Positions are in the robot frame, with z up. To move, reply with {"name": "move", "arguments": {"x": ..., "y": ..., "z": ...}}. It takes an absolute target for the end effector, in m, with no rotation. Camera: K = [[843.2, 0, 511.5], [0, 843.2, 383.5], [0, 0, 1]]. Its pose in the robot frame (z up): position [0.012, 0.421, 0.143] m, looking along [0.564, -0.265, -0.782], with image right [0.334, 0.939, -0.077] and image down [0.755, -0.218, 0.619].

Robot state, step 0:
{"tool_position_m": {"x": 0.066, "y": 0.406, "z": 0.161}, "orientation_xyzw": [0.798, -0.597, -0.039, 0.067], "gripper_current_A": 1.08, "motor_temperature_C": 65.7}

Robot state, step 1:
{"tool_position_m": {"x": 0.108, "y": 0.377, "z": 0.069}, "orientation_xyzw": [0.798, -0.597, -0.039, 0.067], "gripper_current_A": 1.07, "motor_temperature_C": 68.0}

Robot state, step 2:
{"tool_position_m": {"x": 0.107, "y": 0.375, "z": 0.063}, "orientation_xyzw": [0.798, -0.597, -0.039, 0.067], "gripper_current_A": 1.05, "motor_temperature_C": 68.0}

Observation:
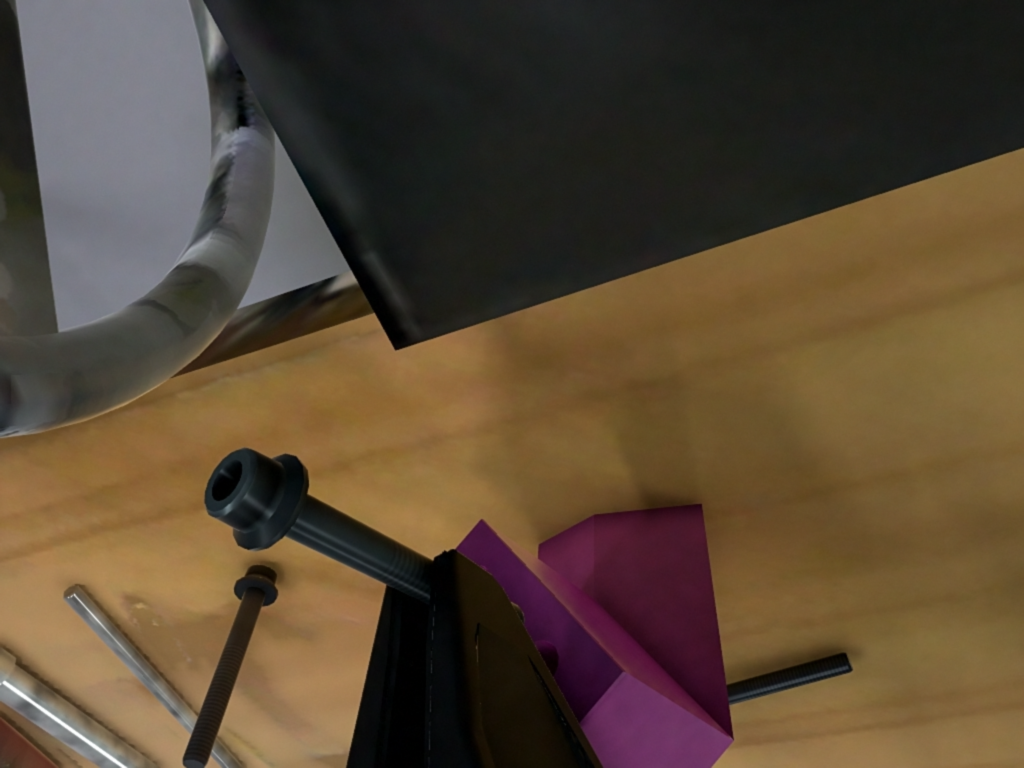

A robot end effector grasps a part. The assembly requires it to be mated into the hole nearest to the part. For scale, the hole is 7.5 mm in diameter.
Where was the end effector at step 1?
{"x": 0.108, "y": 0.377, "z": 0.069}

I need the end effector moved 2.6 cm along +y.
{"name": "move", "arguments": {"x": 0.107, "y": 0.401, "z": 0.063}}

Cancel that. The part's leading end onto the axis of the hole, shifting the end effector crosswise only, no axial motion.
{"name": "move", "arguments": {"x": 0.108, "y": 0.374, "z": 0.066}}
